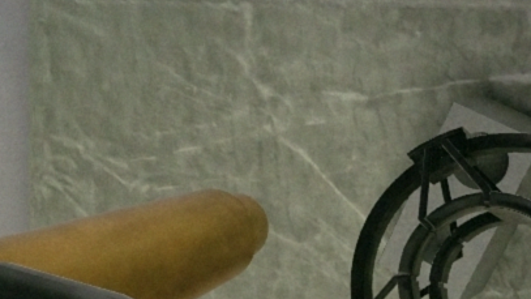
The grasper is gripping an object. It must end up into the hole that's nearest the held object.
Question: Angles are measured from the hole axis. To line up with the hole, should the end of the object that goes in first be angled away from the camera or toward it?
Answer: toward

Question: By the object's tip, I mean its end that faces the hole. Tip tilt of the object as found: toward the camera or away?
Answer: As found, the tip is tilted 10.1° away from the camera.

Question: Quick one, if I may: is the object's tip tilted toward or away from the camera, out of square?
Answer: Away

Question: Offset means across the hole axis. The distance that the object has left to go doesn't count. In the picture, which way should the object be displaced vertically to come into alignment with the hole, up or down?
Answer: Down

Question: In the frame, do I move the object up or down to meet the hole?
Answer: down
